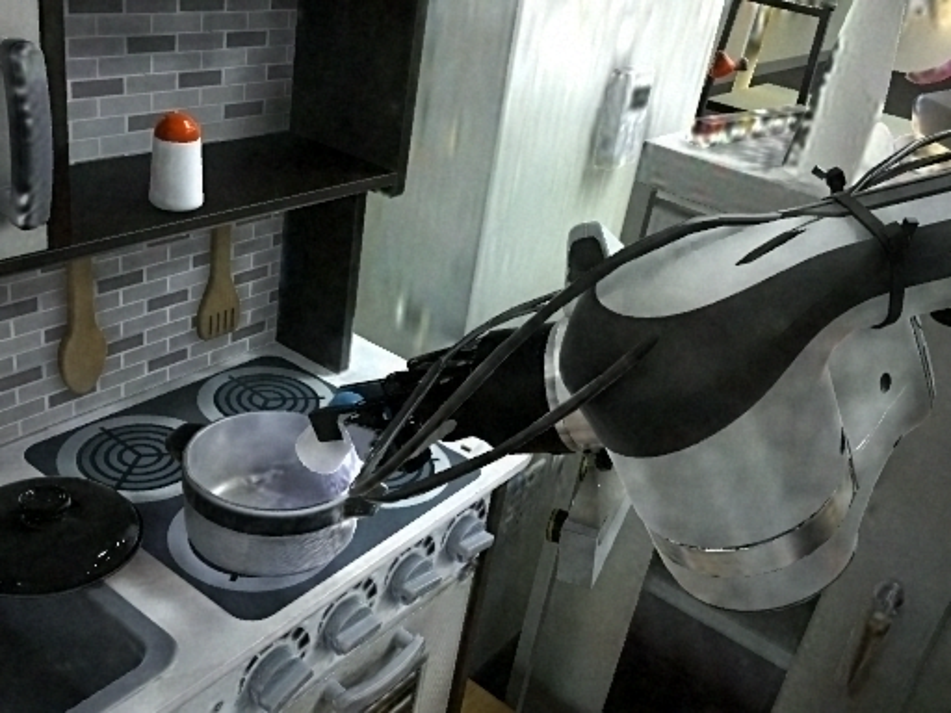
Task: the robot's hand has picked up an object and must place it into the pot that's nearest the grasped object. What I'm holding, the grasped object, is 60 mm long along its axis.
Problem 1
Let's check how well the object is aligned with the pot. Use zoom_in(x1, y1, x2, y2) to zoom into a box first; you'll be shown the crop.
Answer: zoom_in(120, 233, 600, 713)
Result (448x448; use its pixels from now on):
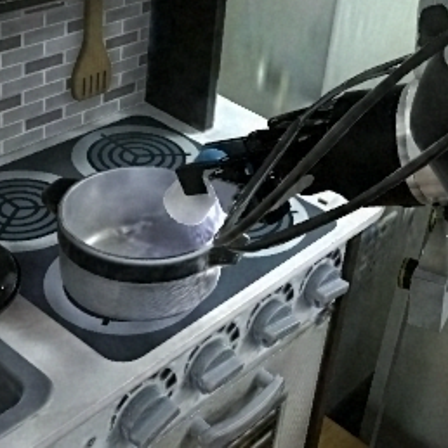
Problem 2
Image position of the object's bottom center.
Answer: (184, 207)
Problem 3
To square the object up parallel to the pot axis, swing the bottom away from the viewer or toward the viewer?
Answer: Toward
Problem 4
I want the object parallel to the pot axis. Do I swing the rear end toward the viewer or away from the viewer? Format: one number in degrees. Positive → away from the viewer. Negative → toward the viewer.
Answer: 16
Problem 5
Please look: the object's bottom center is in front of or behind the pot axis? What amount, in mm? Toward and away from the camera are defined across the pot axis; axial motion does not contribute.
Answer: Hard to tell from this view: probably between 15.0 mm in front and 5.0 mm in front. I'd look again from closer, or from another side.
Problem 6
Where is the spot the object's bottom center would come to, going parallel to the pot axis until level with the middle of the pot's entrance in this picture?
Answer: (183, 217)
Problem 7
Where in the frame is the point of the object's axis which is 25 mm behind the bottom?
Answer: (199, 187)
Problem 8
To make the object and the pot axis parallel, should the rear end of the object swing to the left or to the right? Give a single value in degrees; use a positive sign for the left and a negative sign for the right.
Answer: 21
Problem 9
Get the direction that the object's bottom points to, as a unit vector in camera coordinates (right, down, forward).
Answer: [-0.52, 0.63, 0.57]
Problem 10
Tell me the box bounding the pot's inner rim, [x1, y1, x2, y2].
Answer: [63, 167, 224, 257]
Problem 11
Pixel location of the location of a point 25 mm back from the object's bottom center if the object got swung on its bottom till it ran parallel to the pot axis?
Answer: (186, 178)
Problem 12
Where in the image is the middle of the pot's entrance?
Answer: (145, 209)
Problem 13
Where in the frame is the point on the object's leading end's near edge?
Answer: (180, 224)
